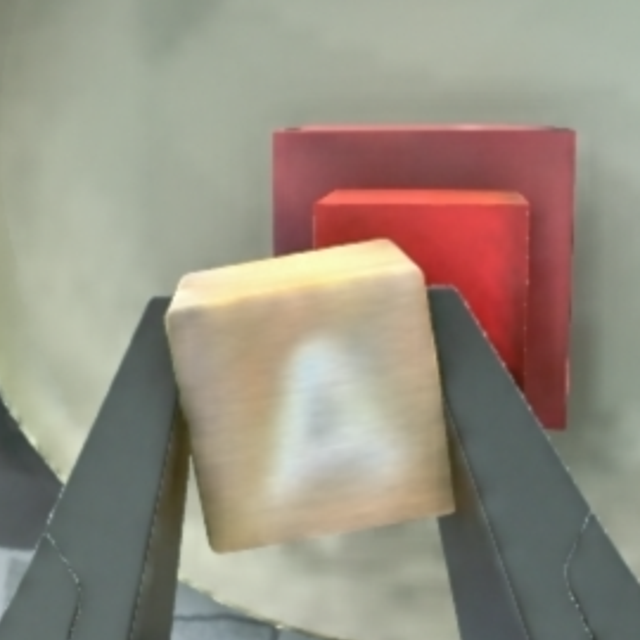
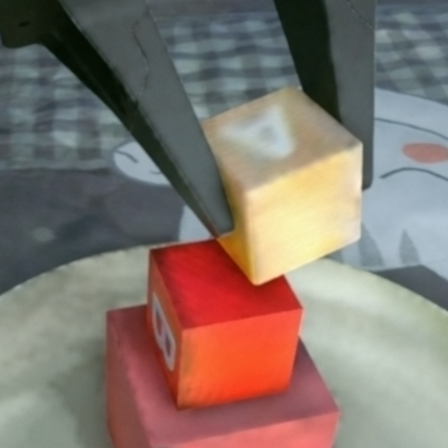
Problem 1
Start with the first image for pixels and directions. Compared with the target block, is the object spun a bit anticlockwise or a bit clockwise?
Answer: anticlockwise
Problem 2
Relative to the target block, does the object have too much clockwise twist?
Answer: No.
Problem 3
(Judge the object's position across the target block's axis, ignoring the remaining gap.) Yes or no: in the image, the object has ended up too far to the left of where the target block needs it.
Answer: Yes
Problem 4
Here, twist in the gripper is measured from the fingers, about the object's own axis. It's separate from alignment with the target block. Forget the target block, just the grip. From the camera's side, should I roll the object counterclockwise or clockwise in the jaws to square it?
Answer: clockwise
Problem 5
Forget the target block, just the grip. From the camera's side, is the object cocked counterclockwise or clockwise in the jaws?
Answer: counterclockwise
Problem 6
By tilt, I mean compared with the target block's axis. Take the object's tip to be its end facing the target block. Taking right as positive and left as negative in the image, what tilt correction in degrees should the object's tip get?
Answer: 9.7°
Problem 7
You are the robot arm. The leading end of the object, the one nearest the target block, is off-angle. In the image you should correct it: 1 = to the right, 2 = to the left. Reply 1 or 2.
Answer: 1
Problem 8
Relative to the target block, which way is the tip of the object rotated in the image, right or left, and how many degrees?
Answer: Left, 9.7 degrees
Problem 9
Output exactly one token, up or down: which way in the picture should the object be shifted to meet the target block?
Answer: up
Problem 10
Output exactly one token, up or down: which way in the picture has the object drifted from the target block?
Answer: down
